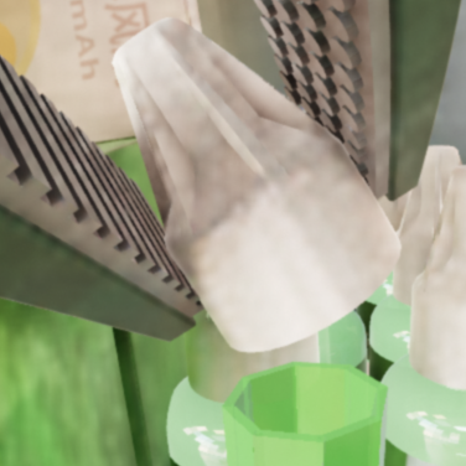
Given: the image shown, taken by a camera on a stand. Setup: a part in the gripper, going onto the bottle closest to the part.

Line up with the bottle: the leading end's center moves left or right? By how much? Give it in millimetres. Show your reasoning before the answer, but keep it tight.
Leading end at (311, 288), bottle at (307, 397)
Gap along the axis ≈ 11.1 mm
Pushed straight on, it lands at (314, 364)
Its miss has a component of 8.5 px right
Scale that way ≈ 7.41 px/mm
Offset = 8.5 / 7.41 = 1.1 mm
Answer: Left, 1.1 mm

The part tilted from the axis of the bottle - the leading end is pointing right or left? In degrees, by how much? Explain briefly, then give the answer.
Leading end at (311, 288)
30 mm back along its center line: (184, 95)
If it were straight, that would be at (288, 59)
The difference has a component of 106.7 px left
At about 8.1 px/mm, that's 106.7 / 8.1 = 13.2 mm
Its top leans asin(13.2 / 30) = 26° that way, so its leading end points right
Answer: Right, 26 degrees

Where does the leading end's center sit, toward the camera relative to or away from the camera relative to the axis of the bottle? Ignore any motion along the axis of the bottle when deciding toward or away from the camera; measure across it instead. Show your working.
Leading end at (311, 288), bottle at (307, 397)
Gap along the axis ≈ 11.1 mm
Pushed straight on, it lands at (314, 364)
Its miss has a component of 32.6 px away from the camera
Scale that way ≈ 3.39 px/mm
Offset = 32.6 / 3.39 = 9.6 mm
Answer: Away
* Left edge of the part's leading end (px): (227, 331)
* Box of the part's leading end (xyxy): [226, 231, 401, 354]
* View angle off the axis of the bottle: 62 degrees
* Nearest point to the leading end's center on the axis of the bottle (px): (303, 314)
